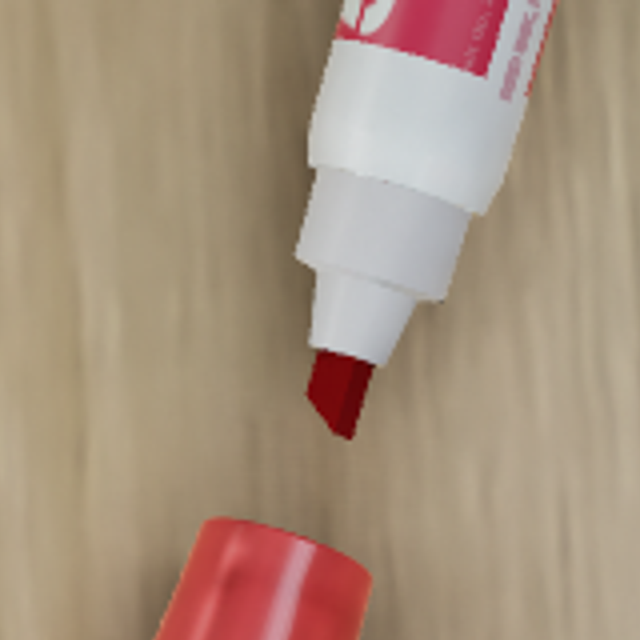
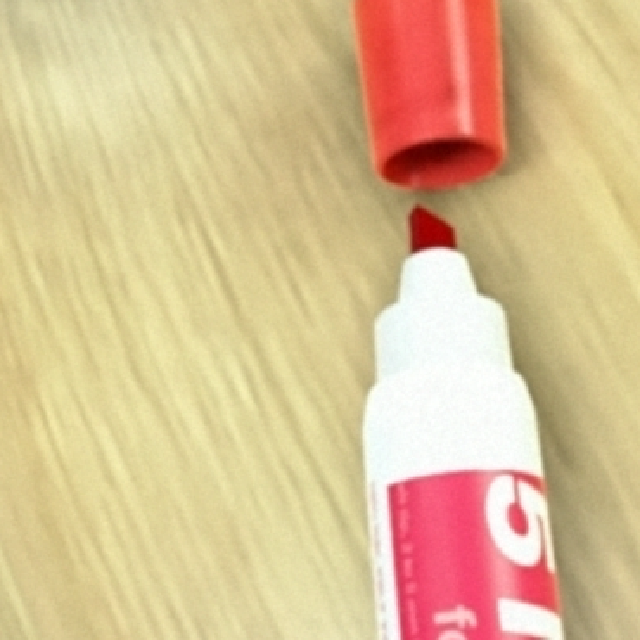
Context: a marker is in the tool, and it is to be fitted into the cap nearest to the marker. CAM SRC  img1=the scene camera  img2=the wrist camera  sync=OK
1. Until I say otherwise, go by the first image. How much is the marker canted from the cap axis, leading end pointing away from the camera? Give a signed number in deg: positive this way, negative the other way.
10
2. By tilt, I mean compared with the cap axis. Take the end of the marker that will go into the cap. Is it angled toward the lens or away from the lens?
Away from the lens
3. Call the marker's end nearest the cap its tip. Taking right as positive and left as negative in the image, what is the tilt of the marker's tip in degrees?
2°
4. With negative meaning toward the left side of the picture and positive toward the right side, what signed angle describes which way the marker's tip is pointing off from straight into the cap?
+2°
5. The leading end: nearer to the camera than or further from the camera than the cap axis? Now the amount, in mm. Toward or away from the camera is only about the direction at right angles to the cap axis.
Nearer, 8 mm
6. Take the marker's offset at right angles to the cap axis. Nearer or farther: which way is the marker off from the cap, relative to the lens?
Nearer
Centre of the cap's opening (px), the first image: [289, 550]
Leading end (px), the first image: [331, 434]
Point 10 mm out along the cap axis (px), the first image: [326, 437]
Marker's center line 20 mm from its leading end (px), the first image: [401, 198]
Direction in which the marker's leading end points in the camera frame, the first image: [-0.28, 0.96, 0.04]
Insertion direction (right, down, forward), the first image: [-0.30, 0.94, -0.13]
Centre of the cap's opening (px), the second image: [439, 164]
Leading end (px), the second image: [423, 211]
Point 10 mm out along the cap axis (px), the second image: [447, 243]
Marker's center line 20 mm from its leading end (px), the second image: [438, 385]
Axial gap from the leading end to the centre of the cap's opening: 9 mm
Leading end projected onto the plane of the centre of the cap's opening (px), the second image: [416, 138]
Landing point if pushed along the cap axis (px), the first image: [298, 534]
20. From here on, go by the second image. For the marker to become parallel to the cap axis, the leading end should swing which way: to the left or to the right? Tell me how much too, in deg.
Left, 1 degree
